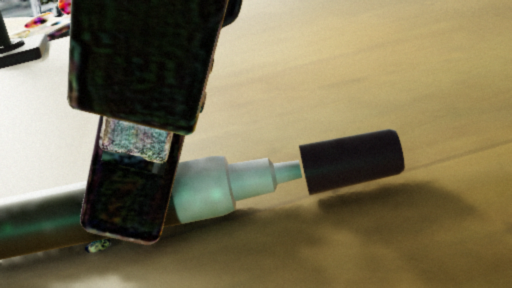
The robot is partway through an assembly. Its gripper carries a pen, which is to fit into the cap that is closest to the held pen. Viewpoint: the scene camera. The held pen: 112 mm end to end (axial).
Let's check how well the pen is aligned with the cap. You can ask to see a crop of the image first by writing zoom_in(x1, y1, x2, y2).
zoom_in(190, 70, 350, 230)
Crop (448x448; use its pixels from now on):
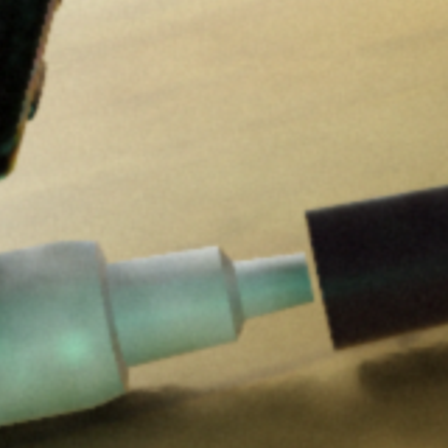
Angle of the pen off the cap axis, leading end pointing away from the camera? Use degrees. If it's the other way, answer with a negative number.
1
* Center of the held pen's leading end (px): [309, 277]
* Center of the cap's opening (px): [319, 281]
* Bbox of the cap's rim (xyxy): [307, 224, 331, 338]
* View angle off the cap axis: 89 deg
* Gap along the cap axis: 0.9 mm
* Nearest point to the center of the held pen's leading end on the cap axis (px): [310, 283]
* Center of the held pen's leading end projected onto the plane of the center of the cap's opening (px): [318, 275]
